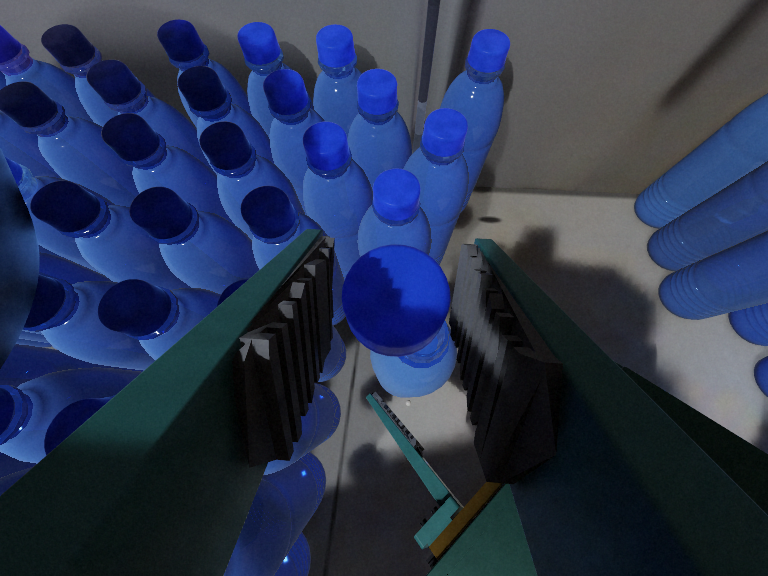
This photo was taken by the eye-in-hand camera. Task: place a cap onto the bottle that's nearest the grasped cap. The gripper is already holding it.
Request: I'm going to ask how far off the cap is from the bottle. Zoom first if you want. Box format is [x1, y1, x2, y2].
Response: [310, 180, 480, 350]
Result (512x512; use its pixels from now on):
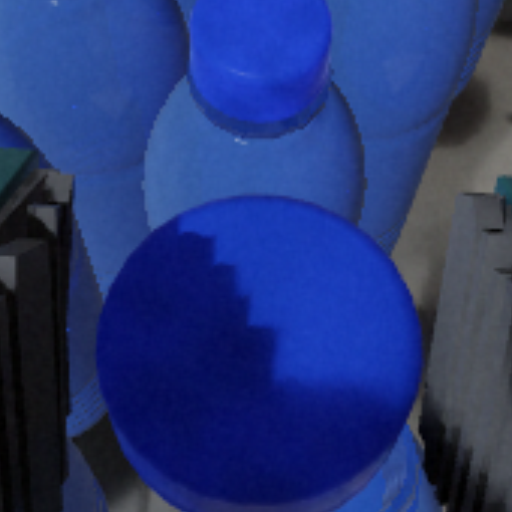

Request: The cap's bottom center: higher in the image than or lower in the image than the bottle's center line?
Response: Lower

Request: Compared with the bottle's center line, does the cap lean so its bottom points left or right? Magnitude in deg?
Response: 0°
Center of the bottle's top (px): (342, 457)
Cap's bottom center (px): (256, 381)
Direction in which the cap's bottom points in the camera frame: [0.01, 0.35, 0.94]
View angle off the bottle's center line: 14°
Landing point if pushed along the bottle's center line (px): (246, 487)
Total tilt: 1°
